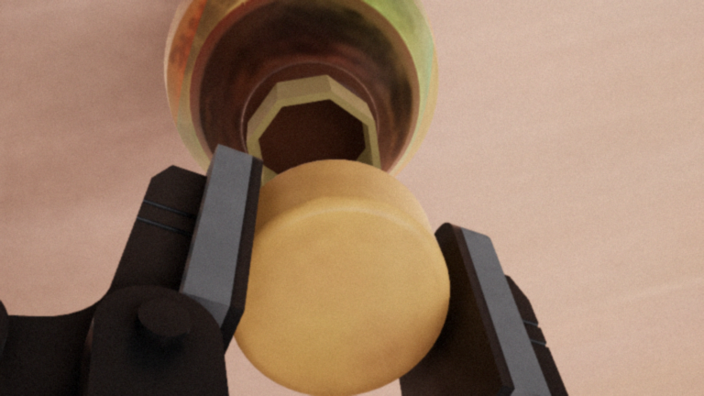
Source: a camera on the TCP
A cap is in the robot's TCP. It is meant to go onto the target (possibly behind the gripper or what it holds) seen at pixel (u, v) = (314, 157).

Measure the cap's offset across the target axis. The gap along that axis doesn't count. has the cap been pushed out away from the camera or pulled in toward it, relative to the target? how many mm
pushed out away from the camera, 5.3 mm
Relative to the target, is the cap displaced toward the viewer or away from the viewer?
Away from the viewer
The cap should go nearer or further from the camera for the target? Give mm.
Nearer, 5.3 mm.
